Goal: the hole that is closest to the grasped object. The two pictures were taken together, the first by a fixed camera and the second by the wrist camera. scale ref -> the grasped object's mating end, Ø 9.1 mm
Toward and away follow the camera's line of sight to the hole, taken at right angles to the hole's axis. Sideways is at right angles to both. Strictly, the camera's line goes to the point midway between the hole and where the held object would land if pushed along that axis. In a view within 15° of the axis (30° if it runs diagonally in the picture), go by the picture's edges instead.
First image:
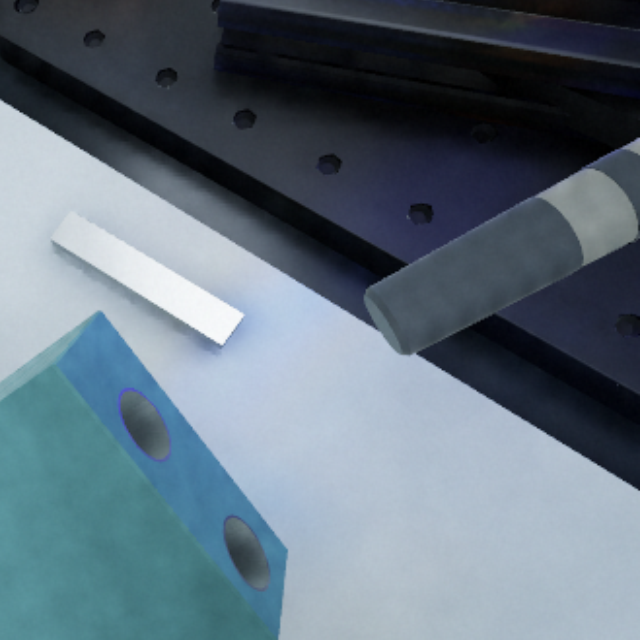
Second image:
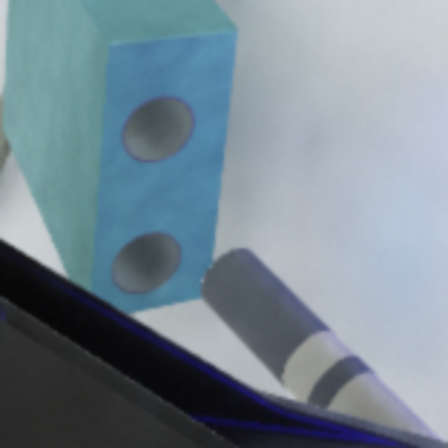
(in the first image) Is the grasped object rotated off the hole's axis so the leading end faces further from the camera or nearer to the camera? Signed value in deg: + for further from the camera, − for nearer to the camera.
-16
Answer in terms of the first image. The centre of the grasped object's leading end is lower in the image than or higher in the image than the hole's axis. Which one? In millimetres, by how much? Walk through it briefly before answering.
Leading end at (382, 325), hole at (145, 424)
Gap along the axis ≈ 32.7 mm
Pushed straight in, it lands at (156, 445)
Its miss has a component of 24.0 px toward the bottom of the picture
Scale that way ≈ 6.93 px/mm
Offset = 24.0 / 6.93 = 3.5 mm
=> 3.5 mm lower
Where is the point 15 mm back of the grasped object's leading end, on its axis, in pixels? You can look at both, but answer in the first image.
(521, 251)
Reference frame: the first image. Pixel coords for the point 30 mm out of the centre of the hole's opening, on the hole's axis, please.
(344, 311)
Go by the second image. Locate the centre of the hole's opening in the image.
(158, 129)
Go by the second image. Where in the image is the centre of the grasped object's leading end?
(225, 273)
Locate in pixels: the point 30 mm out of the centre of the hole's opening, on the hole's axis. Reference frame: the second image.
(229, 240)
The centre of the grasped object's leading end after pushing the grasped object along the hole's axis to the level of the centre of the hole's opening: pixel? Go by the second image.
(148, 148)
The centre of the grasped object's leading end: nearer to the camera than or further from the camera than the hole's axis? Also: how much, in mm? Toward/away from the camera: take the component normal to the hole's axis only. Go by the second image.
2.0 mm further
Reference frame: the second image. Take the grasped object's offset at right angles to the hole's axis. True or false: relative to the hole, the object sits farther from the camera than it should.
True
